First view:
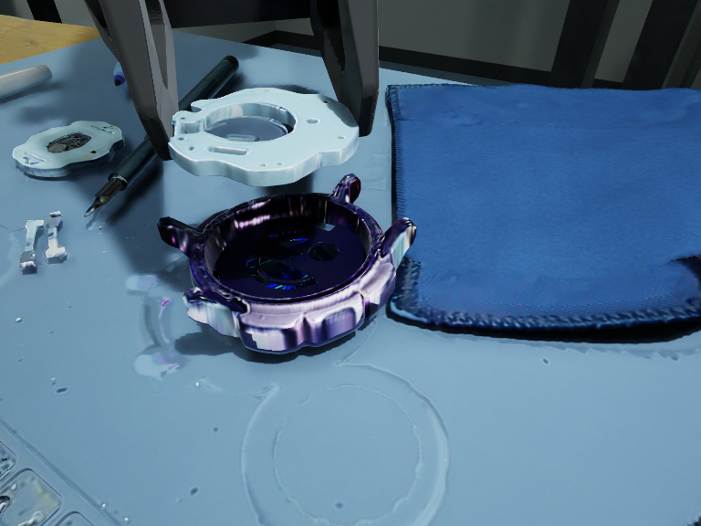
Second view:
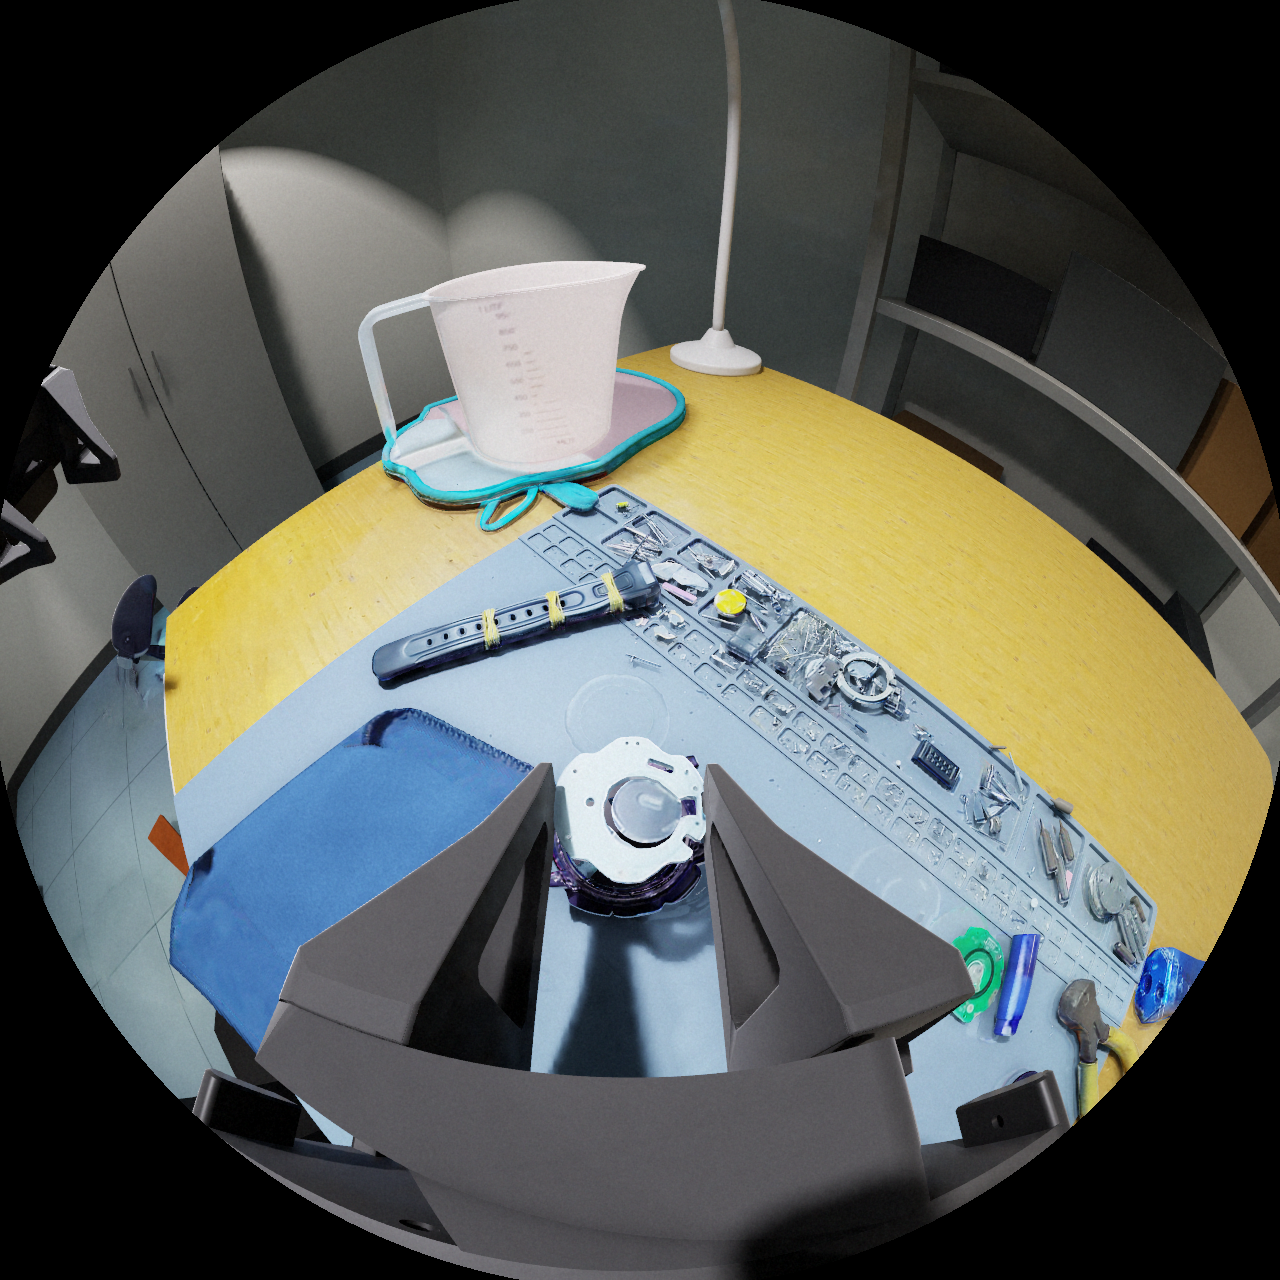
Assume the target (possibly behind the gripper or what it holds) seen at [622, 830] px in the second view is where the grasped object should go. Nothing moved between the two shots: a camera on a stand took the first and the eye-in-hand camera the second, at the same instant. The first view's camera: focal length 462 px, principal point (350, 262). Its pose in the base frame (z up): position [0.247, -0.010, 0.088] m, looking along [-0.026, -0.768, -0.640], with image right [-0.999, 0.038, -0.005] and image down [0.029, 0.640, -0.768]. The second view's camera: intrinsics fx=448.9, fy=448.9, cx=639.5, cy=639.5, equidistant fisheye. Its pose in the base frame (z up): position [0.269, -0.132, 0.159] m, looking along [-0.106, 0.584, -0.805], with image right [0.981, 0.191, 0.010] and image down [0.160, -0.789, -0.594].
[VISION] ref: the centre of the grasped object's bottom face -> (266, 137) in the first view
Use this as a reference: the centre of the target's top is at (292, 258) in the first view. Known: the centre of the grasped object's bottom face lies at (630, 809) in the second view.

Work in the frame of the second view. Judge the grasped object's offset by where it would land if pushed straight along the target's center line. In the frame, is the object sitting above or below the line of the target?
Below
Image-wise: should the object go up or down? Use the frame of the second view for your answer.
Up
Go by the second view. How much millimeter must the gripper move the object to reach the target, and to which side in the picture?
2.7 mm to the left
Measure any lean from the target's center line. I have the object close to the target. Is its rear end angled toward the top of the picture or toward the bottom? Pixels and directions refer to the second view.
Top
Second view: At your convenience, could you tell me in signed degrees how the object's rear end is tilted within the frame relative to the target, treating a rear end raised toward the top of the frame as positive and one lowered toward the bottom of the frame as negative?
+2°
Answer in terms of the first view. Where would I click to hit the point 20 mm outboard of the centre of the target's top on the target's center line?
(285, 190)
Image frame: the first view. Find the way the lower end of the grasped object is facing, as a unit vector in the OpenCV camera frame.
[-0.03, 0.75, 0.66]
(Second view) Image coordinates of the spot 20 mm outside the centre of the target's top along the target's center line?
(620, 815)
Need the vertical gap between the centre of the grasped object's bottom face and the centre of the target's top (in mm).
32.6 mm
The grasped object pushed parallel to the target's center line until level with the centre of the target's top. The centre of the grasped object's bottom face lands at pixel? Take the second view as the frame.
(631, 834)
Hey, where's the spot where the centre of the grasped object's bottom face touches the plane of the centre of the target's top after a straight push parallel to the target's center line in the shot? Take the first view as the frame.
(281, 256)
